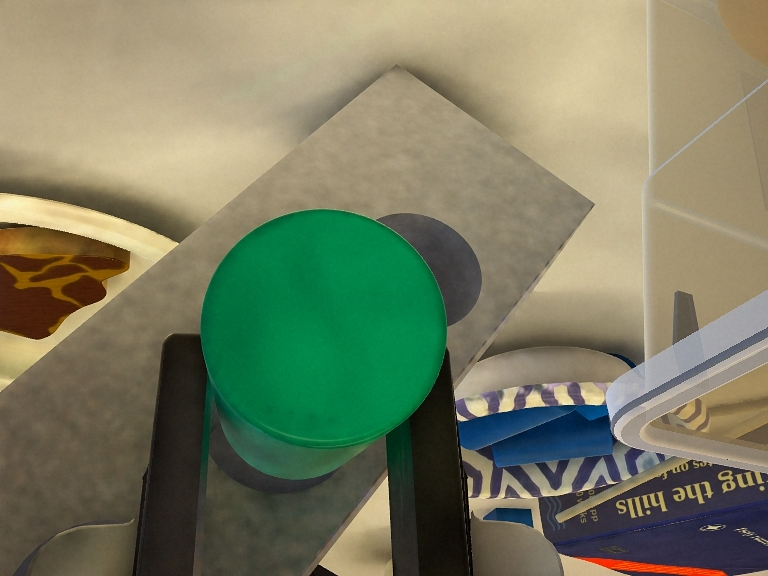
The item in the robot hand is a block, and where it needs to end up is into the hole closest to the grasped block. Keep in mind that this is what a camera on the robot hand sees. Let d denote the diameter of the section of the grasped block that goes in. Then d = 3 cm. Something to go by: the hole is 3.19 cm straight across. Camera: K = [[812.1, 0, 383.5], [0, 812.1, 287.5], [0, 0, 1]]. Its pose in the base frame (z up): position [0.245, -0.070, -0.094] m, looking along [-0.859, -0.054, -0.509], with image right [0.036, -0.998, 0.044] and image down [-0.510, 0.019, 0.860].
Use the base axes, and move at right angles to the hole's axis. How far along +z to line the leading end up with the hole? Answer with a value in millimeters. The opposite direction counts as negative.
-0.9

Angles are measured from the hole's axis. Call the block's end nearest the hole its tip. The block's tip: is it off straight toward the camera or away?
Away, by 15°.

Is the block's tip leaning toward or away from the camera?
It's leaning away from the camera.

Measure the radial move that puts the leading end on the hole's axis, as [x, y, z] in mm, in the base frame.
[0.4, 2.1, -0.9]

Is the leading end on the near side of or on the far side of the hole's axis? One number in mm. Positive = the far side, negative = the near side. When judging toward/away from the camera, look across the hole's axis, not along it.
-0.3

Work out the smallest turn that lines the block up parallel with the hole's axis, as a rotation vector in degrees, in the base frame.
[3, 14, -4]

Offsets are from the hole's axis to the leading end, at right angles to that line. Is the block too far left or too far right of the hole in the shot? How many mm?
Right, 2.2 mm

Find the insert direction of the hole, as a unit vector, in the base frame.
[-0.98, 0.18, 0.00]
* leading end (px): [297, 399]
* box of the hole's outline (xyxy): [199, 343, 359, 493]
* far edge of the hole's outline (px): [301, 346]
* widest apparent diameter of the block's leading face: 158 px
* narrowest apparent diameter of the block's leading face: 155 px
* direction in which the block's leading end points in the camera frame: [-0.16, 0.28, 0.95]
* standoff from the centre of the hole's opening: 10.3 mm
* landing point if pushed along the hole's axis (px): [291, 419]
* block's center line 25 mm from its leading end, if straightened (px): [316, 339]
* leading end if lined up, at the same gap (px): [286, 394]
